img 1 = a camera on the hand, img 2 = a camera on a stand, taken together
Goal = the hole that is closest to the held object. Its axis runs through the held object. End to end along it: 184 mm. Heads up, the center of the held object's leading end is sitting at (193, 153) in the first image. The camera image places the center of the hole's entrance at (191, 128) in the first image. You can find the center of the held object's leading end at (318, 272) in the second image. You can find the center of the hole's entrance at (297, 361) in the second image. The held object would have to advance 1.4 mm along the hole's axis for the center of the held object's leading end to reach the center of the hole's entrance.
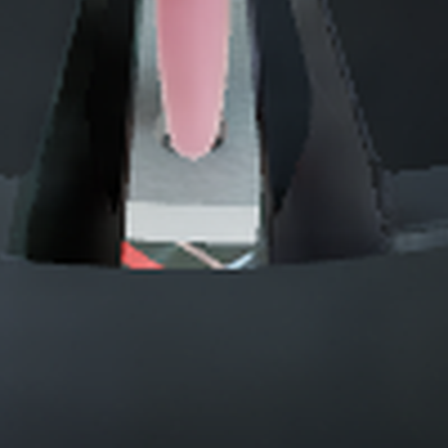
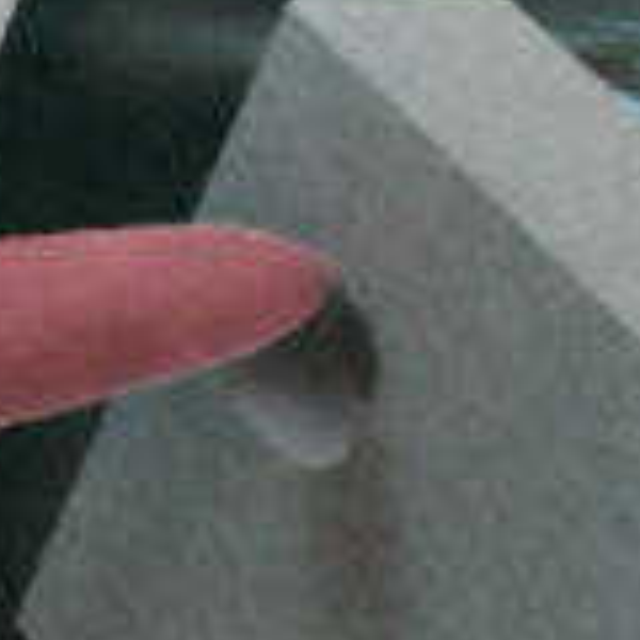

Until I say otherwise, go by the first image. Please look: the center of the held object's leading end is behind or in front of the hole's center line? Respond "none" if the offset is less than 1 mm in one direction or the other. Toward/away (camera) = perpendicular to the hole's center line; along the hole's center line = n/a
In front
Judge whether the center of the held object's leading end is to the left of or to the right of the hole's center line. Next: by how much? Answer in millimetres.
0.3 mm right
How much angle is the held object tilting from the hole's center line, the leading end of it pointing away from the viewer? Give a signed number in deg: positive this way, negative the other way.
-3
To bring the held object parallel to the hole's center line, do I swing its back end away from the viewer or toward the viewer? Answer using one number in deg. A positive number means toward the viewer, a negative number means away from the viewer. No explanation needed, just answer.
3
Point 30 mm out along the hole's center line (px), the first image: (190, 53)
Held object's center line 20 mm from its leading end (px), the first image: (192, 102)
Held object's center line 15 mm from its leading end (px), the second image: (138, 306)
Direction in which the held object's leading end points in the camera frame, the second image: [0.79, -0.23, 0.57]
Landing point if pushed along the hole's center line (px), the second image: (333, 270)
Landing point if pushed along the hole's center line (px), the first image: (193, 156)
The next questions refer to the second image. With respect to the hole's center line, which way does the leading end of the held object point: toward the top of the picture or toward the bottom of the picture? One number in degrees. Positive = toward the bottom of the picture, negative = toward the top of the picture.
-2
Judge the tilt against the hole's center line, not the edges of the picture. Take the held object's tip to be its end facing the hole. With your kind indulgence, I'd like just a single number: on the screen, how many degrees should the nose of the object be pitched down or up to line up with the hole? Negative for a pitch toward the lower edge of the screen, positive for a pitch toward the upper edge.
-2°
